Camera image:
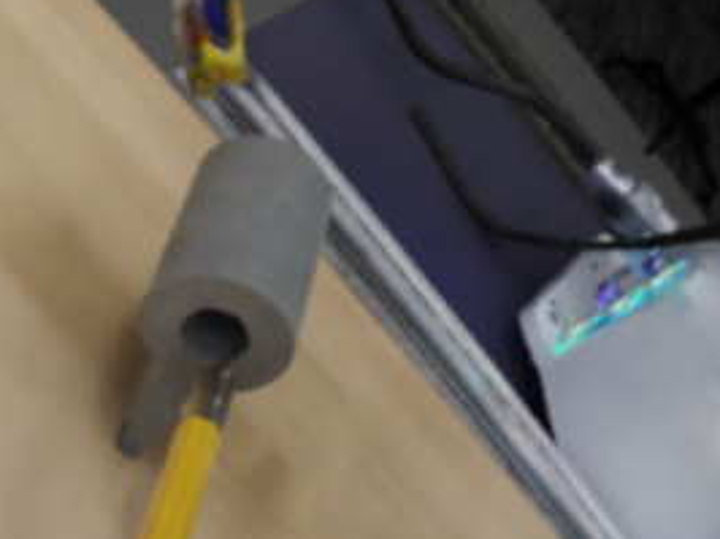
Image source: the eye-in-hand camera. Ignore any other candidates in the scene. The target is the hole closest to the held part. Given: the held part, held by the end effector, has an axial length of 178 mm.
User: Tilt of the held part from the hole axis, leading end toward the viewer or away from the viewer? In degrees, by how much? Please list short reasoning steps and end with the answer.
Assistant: Leading end at [219, 373]
30 mm back along its center line: [177, 498]
If it were straight, that would be at [178, 501]
The difference has a component of 2.2 px toward the viewer
At about 3.66 px/mm, that's 2.2 / 3.66 = 0.6 mm
Its back end leans asin(0.6 / 30) = 1° that way, so its leading end points away from the viewer
Final answer: Away, 1°
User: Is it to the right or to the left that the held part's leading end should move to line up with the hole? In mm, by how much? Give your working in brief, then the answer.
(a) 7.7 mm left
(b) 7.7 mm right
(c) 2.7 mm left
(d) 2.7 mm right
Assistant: Leading end at [219, 373], hole at [215, 336]
Gap along the axis ≈ 6.4 mm
Pushed straight in, it lands at [227, 348]
Its miss has a component of 14.9 px to the right
Scale that way ≈ 5.45 px/mm
Offset = 14.9 / 5.45 = 2.7 mm
Final answer: c
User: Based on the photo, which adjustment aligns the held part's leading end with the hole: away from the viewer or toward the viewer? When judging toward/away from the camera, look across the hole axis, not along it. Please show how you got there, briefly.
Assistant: Leading end at [219, 373], hole at [215, 336]
Gap along the axis ≈ 6.4 mm
Pushed straight in, it lands at [227, 348]
Its miss has a component of 8.7 px away from the viewer
Scale that way ≈ 3.84 px/mm
Offset = 8.7 / 3.84 = 2.3 mm
Final answer: Toward
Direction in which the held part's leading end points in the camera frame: [0.23, -0.67, 0.71]
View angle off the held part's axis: 46°
